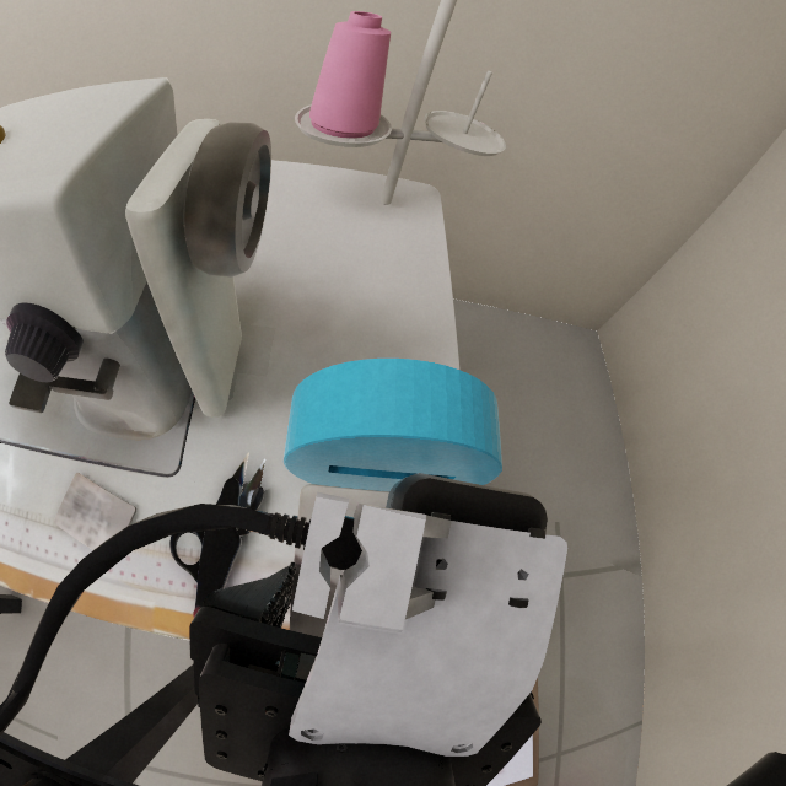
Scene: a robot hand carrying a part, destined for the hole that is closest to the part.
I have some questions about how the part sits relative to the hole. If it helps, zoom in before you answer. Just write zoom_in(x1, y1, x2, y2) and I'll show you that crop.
zoom_in(170, 320, 510, 660)
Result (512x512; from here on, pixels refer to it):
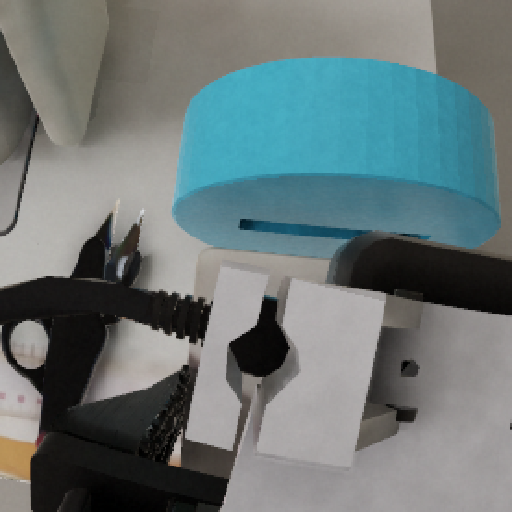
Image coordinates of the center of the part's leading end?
x=304, y=256
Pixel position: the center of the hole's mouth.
x=335, y=233
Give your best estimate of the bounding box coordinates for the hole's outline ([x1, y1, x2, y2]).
[238, 218, 432, 244]
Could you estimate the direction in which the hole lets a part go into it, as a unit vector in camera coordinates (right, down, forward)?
[0.03, -0.89, 0.46]
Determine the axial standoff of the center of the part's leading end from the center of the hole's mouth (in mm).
14
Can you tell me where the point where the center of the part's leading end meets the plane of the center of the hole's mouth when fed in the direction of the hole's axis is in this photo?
x=305, y=218
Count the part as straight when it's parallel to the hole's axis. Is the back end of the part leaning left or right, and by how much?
Left, 2°
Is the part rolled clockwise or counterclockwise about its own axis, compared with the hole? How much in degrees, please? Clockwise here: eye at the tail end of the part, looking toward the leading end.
2° counterclockwise
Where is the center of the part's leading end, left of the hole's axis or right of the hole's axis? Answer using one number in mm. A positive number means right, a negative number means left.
-11
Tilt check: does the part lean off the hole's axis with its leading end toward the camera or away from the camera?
toward
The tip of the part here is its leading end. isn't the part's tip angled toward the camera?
yes
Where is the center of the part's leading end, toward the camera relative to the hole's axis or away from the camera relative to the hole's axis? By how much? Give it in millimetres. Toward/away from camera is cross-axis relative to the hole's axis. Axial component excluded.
Can't tell exactly from this view: probably between 25 mm toward and 14 mm toward. A closer look or another angle would help.
